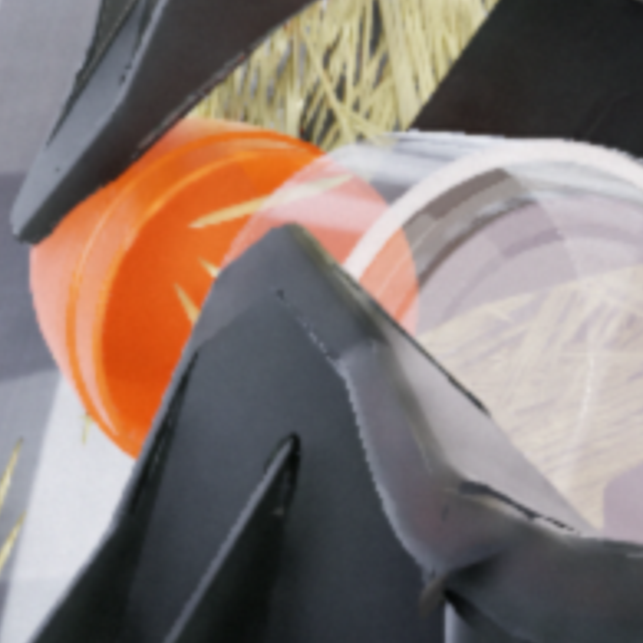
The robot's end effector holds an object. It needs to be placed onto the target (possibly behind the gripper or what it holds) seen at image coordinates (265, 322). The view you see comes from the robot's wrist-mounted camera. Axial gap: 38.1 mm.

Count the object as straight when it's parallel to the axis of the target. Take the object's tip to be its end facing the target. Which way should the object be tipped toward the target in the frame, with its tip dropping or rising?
rising

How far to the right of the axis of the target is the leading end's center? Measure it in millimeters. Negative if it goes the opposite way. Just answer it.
2.4

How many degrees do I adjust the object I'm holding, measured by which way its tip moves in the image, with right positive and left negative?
2°

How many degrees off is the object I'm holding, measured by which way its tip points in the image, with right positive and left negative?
-2°

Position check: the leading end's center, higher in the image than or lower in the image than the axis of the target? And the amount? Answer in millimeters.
4.5 mm higher
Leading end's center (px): [406, 360]
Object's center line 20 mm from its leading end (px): [501, 400]
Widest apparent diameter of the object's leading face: 477 px
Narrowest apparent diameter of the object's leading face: 396 px
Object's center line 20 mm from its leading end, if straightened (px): [496, 415]
